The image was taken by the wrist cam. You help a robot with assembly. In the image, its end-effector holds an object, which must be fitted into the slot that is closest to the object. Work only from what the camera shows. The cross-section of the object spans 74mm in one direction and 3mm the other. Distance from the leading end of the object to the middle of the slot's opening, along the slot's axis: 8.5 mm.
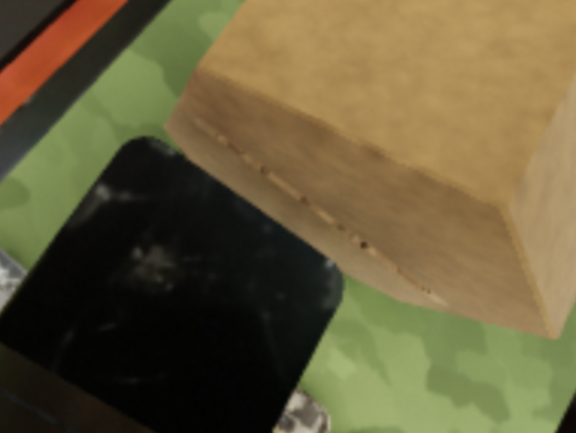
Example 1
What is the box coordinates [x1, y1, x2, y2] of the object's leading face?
[150, 132, 342, 268]

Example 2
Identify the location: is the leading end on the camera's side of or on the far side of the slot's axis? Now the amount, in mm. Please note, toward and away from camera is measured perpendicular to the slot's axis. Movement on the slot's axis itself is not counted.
Unclear from this view: somewhere between 11.0 mm to the camera's side and 1.0 mm to the far side. A closer look or another angle would help.

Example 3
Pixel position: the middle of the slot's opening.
(326, 217)

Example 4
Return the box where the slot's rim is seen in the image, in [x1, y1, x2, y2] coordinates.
[213, 132, 432, 293]

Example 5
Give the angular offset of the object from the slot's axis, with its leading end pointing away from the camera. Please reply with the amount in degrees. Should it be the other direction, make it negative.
2

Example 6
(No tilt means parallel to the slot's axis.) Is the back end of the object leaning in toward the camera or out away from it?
toward

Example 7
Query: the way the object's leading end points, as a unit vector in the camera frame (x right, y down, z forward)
[0.53, -0.81, 0.25]

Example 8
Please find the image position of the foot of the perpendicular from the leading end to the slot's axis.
(310, 243)

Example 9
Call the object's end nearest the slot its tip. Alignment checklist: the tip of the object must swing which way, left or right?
right

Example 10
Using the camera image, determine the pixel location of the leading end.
(250, 203)

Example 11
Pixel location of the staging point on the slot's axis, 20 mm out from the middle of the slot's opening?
(288, 278)

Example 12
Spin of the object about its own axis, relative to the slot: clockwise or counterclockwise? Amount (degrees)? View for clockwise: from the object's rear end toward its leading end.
0 degrees
